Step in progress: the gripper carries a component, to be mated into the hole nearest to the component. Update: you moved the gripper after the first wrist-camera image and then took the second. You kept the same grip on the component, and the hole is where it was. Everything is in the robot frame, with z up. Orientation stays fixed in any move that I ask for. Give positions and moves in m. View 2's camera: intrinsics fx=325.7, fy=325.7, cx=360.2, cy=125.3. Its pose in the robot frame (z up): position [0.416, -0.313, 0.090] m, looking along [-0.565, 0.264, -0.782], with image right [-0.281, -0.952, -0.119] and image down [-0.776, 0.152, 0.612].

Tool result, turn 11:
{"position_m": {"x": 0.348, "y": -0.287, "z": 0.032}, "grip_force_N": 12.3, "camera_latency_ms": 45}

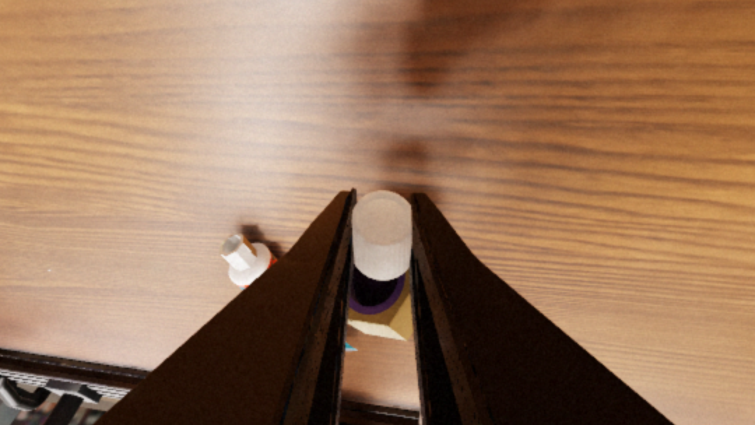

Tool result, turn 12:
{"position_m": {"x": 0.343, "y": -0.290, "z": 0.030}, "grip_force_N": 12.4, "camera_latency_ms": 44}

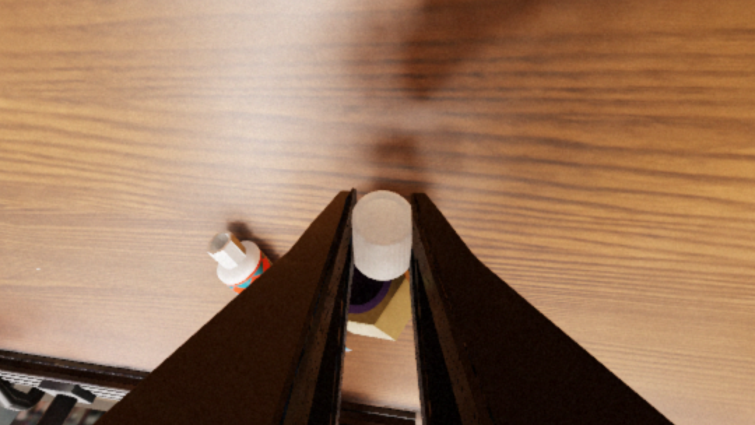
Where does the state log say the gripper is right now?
{"x": 0.343, "y": -0.290, "z": 0.030}
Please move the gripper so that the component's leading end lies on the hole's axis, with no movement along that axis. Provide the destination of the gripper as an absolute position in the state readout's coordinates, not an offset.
{"x": 0.343, "y": -0.278, "z": 0.032}
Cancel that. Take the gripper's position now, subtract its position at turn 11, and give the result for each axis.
{"x": -0.005, "y": -0.003, "z": -0.002}
